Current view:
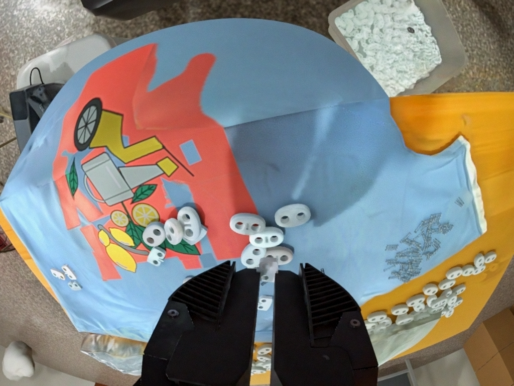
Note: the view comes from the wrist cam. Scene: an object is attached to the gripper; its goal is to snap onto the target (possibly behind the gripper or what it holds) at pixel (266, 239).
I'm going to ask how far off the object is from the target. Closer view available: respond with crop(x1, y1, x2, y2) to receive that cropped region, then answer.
crop(220, 220, 320, 320)
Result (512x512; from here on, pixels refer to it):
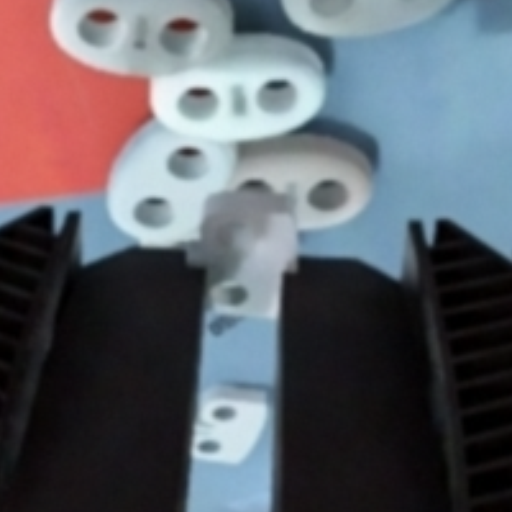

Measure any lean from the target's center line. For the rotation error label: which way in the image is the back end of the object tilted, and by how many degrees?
Left, 4°

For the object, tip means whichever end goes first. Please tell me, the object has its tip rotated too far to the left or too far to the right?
Too far to the right.

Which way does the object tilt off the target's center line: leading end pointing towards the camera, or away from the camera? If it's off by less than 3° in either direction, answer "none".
none

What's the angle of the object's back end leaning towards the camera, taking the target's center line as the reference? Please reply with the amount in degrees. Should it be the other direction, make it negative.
-2

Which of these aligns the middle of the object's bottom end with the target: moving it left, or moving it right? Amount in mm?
0 mm

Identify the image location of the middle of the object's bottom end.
(242, 245)

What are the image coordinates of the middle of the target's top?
(238, 100)

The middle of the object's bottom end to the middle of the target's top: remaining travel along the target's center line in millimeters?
26 mm

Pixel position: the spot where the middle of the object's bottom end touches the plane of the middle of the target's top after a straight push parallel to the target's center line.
(235, 101)
